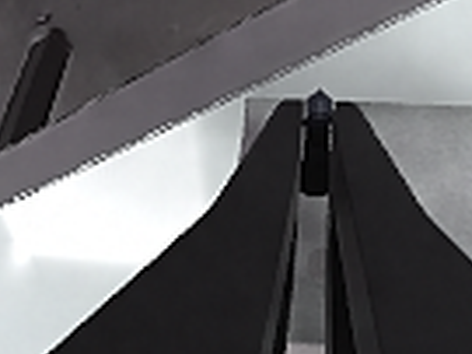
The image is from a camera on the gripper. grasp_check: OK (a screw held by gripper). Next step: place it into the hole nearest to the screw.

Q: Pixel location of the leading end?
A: [314, 177]

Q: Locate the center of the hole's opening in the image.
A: [327, 265]

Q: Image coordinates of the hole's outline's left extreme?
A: [305, 263]

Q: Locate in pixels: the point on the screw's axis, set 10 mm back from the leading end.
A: [317, 133]

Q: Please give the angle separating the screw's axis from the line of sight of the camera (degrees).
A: 37.2

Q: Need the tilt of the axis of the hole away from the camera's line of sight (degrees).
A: 31.4

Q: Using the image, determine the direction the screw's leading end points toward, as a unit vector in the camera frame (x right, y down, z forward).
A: [0.02, 0.68, 0.74]

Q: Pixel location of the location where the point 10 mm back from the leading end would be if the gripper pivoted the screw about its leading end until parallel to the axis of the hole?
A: [317, 132]

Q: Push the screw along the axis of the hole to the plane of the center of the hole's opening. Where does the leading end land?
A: [307, 277]

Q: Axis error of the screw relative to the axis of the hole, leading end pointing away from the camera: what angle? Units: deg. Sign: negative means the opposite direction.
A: 0.9

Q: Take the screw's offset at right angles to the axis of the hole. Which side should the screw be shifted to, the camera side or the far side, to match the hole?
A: The far side, 2.8 mm.

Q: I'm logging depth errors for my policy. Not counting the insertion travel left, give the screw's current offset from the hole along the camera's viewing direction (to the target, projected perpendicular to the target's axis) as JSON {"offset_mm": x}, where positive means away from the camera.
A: {"offset_mm": -2.8}

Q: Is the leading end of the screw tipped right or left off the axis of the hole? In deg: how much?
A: 0.4 degrees left
